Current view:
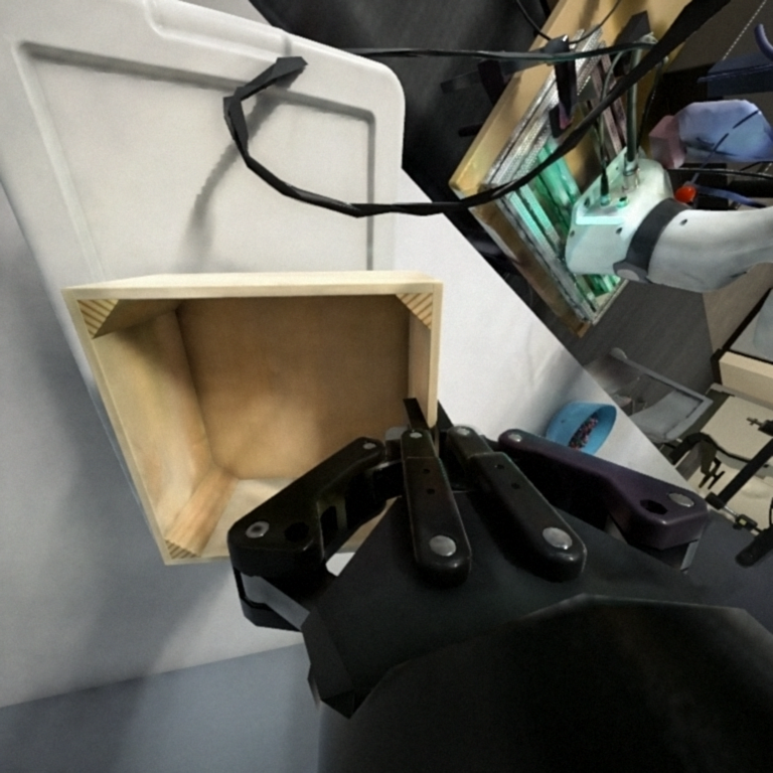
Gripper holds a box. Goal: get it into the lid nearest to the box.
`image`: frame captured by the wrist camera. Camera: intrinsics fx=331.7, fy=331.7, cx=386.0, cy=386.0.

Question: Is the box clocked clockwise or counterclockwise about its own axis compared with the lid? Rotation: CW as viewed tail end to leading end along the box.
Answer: counterclockwise
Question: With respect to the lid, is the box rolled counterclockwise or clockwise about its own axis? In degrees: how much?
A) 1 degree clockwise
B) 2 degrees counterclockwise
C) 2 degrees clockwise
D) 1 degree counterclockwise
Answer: B
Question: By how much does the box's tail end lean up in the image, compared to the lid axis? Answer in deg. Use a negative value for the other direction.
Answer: 8
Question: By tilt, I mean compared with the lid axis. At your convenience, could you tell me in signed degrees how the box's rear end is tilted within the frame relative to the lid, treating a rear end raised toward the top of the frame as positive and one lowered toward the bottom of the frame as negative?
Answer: +8°
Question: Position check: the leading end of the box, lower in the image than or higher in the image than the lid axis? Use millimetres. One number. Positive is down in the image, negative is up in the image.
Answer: 4
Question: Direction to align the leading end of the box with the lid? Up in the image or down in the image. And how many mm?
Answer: up, 4 mm
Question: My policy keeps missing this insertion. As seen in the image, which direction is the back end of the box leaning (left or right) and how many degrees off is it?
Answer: Left, 25 degrees
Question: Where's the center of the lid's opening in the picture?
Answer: (268, 351)
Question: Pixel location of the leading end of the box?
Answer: (305, 388)
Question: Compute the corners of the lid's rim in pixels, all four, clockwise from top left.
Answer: (7, 36), (379, 113), (365, 469), (183, 530)
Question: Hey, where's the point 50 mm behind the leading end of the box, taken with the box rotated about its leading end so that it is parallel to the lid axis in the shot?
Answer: (336, 436)
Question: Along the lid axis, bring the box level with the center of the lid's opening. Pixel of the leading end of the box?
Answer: (281, 353)
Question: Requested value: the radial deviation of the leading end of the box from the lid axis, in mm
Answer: 10 mm
